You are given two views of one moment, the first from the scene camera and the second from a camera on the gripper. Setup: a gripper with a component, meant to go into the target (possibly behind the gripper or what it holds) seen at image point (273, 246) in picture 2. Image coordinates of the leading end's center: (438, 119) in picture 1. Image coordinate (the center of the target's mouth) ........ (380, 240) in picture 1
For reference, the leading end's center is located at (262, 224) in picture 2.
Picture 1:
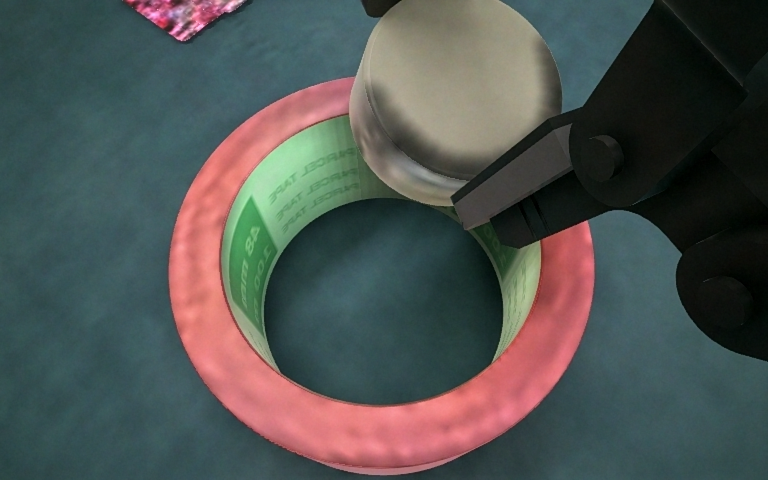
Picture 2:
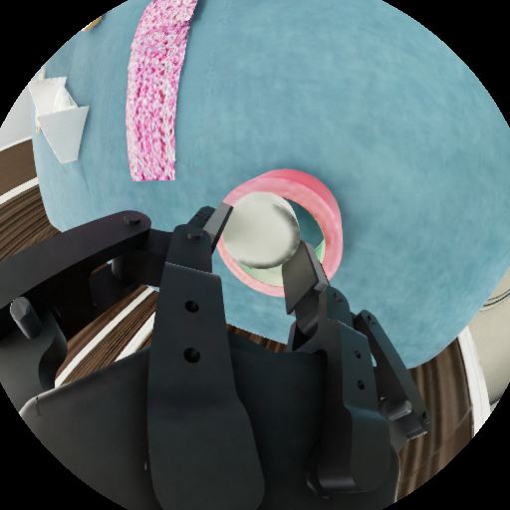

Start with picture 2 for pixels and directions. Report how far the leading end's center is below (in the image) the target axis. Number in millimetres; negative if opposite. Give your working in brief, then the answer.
Leading end at (262, 224), target at (273, 246)
Gap along the axis ≈ 17.8 mm
Pushed straight in, it lands at (270, 214)
Its miss has a component of 31.9 px up in the image
Scale that way ≈ 1.28 px/mm
Offset = 31.9 / 1.28 = 24.9 mm
=> -24.9
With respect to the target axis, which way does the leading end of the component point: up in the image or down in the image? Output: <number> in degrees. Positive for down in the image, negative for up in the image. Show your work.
Leading end at (262, 224)
10 mm back along its center line: (261, 231)
If it were straight, that would be at (256, 231)
The difference has a component of 0.2 px down in the image
At about 1.62 px/mm, that's 0.2 / 1.62 = 0.1 mm
Its tail end leans asin(0.1 / 10) = 1° that way, so its leading end points up in the image
=> -1
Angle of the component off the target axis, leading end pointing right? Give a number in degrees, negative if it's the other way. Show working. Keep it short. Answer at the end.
Leading end at (262, 224)
10 mm back along its center line: (261, 231)
If it were straight, that would be at (256, 231)
The difference has a component of 5.2 px right
At about 1.73 px/mm, that's 5.2 / 1.73 = 3.0 mm
Its tail end leans asin(3.0 / 10) = 17° that way, so its leading end points left
=> -17
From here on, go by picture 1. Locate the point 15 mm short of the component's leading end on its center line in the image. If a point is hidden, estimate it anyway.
(462, 87)
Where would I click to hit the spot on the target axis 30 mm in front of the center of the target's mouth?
(377, 174)
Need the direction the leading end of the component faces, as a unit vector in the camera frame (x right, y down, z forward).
[-0.21, 0.21, 0.95]
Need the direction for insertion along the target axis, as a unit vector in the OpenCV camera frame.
[0.01, 0.41, 0.91]
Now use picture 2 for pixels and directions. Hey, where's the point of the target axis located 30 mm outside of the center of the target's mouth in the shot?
(259, 270)
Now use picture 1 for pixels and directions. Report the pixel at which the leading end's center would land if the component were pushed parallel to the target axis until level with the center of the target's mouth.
(433, 162)
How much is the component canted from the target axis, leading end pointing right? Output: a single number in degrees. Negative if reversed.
-14
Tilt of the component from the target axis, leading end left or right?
left
